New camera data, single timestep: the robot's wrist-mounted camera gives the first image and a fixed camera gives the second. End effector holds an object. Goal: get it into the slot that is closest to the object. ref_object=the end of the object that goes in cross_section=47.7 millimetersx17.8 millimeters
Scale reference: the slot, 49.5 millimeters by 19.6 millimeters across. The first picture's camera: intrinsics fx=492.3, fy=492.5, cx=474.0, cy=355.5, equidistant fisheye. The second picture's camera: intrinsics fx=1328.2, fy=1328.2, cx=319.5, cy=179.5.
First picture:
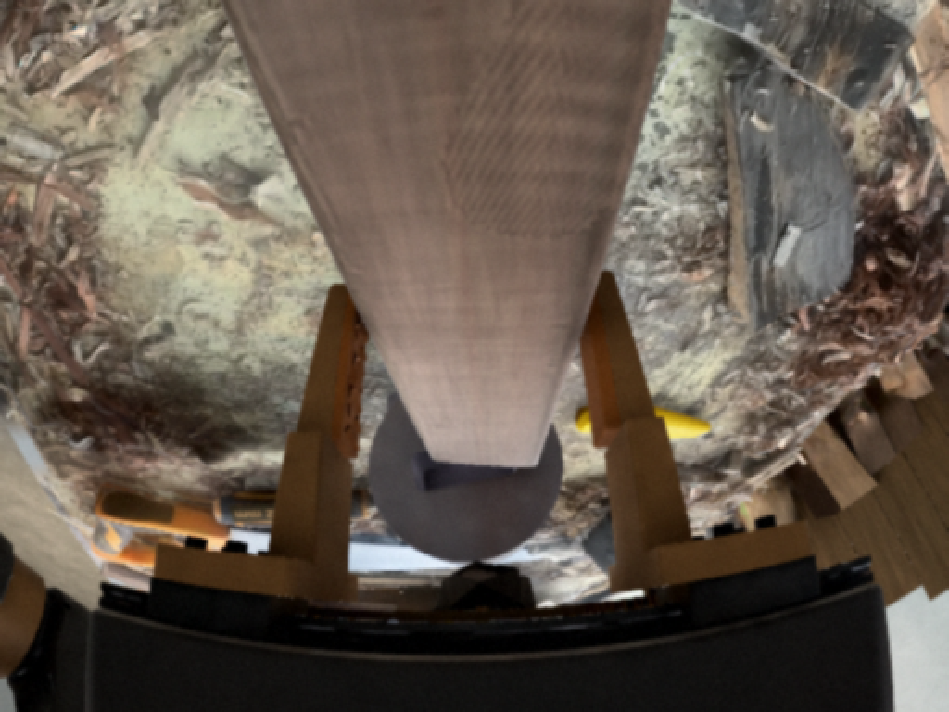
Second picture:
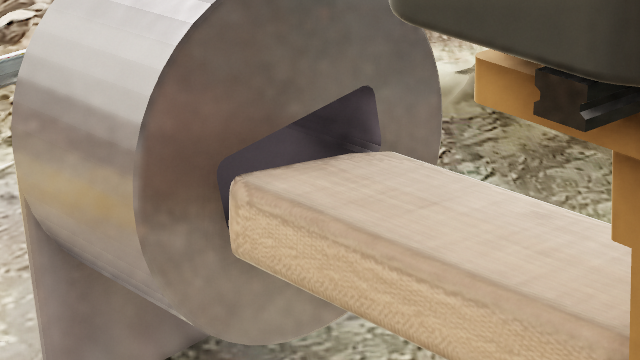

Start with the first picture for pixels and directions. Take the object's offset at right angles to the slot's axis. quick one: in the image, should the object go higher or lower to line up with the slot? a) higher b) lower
b
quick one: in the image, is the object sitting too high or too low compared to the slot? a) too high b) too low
a
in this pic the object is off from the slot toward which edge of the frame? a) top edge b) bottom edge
a
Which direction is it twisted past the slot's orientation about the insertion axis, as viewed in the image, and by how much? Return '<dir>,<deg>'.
clockwise,15.8
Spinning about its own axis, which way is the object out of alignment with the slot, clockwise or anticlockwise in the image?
It's out clockwise.
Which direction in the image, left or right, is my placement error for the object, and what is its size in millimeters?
Right, 10.7 mm
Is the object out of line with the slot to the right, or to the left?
right
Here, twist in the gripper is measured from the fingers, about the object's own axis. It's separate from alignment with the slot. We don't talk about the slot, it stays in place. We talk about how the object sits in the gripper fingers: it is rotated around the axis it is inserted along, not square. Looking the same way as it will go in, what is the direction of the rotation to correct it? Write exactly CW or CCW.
CCW
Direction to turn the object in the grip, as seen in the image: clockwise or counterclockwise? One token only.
counterclockwise
